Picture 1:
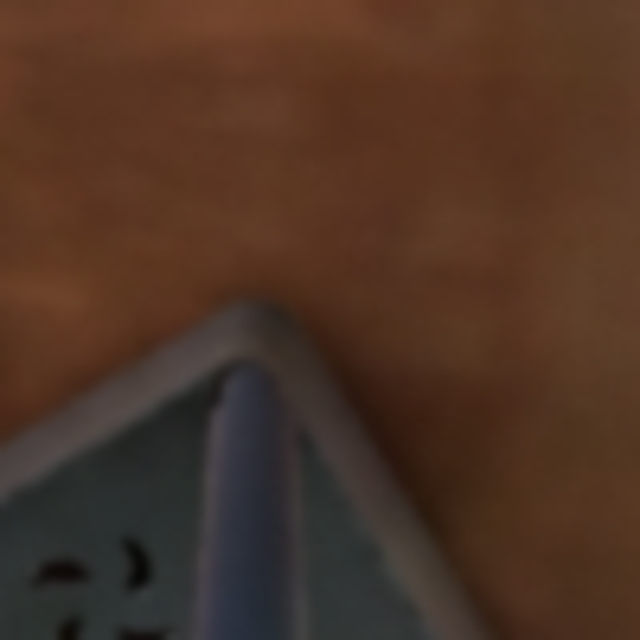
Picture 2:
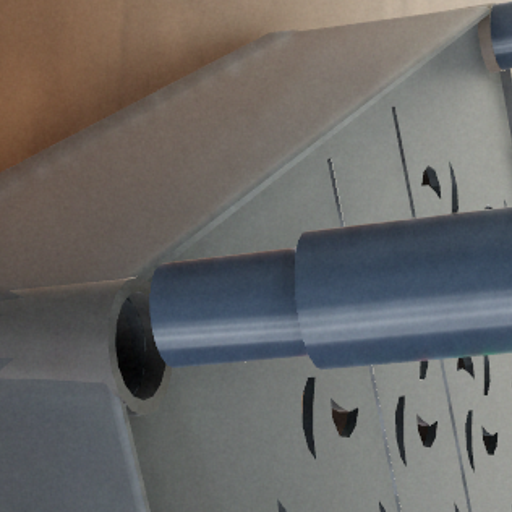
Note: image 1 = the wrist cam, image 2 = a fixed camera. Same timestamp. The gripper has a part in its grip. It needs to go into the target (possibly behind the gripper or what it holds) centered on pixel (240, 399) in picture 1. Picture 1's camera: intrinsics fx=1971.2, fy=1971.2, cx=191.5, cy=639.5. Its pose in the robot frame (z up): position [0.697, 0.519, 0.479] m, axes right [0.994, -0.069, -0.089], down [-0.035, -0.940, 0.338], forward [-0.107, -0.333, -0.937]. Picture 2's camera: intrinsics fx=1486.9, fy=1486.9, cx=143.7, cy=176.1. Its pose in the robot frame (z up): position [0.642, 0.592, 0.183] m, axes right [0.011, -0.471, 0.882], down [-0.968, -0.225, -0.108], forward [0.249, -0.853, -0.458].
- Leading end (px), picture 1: (254, 396)
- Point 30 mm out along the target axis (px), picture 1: (229, 436)
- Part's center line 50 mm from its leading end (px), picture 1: (252, 489)
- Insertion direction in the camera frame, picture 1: [0.09, -0.34, 0.94]
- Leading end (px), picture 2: (169, 315)
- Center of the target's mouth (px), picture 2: (141, 345)
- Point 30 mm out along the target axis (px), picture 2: (377, 330)
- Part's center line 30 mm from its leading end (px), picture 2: (417, 289)
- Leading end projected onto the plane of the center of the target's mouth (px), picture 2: (136, 317)
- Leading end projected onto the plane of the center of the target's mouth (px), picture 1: (255, 391)
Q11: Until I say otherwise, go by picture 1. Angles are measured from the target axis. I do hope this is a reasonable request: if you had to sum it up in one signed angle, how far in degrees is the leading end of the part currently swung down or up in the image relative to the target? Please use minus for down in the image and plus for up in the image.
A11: +6°
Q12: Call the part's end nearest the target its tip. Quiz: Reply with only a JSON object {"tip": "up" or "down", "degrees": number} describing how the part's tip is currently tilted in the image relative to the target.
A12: {"tip": "up", "degrees": 6}
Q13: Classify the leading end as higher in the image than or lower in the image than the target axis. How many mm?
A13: Higher, 2 mm
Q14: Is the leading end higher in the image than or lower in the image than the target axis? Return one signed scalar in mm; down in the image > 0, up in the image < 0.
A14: -2
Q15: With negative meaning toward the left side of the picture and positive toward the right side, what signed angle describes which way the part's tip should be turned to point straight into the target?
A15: +3°
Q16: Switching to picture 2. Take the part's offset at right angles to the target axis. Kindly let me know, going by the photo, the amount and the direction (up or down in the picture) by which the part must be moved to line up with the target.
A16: Down, 3 mm
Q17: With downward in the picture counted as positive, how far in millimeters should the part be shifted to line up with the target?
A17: +3 mm
